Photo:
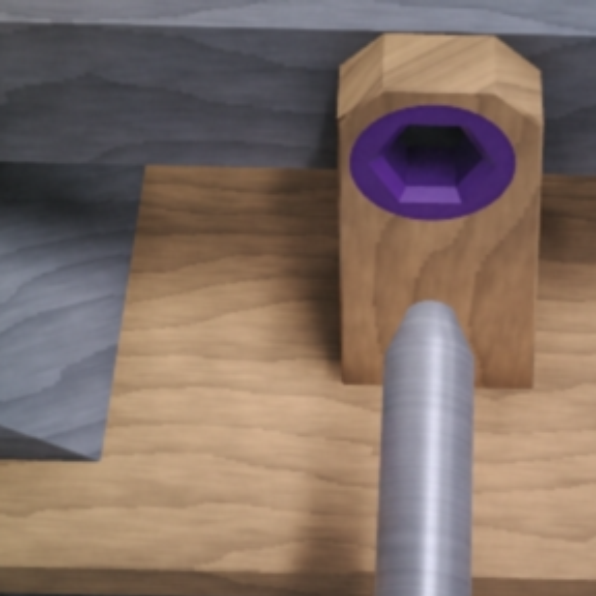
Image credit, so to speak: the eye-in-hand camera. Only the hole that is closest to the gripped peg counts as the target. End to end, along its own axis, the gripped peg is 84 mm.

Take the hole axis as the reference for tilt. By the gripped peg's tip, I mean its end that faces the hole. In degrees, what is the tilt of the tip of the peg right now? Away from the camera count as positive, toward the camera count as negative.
-10°
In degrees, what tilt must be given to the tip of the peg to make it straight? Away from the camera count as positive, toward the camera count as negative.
+10°
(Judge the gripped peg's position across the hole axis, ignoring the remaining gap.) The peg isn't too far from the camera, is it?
No, it isn't.
